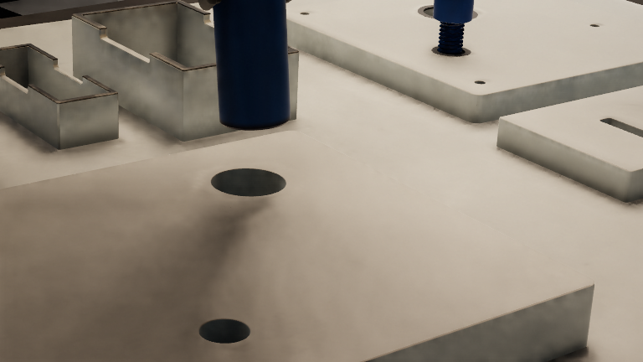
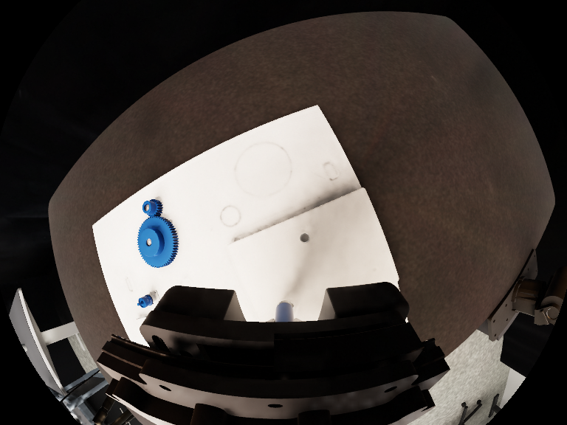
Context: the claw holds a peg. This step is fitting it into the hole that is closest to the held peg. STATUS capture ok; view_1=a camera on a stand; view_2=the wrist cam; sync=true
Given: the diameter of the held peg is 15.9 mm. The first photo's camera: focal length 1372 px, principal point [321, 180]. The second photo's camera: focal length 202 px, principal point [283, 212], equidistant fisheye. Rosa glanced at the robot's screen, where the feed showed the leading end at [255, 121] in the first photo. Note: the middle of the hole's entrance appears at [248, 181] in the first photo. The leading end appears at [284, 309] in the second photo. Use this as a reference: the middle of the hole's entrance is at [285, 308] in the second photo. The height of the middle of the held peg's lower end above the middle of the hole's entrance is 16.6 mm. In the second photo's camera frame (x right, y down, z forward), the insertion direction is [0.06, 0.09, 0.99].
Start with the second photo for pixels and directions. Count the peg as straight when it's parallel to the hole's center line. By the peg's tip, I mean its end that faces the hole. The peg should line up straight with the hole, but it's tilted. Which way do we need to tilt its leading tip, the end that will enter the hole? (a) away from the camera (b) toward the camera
a
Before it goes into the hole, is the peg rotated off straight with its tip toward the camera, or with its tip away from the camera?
It's rotated with its tip toward the camera.
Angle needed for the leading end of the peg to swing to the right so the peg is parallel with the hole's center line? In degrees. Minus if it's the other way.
+4.1
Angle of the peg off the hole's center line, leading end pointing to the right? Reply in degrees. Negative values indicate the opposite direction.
-4.1
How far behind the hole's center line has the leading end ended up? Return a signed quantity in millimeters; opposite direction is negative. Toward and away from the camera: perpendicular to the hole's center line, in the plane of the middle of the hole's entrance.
-5.2
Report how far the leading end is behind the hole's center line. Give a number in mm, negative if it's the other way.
-5.2
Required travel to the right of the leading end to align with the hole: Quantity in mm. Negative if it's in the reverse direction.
+0.8
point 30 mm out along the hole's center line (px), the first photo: [251, 56]
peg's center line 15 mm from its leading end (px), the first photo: [251, 55]
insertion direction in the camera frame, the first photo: [-0.04, 0.93, 0.37]
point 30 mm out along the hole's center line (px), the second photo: [283, 320]
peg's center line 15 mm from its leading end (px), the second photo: [284, 317]
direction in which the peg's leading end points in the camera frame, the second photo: [0.00, 0.01, 1.00]
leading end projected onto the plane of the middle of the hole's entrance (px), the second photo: [285, 303]
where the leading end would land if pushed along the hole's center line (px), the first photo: [253, 190]
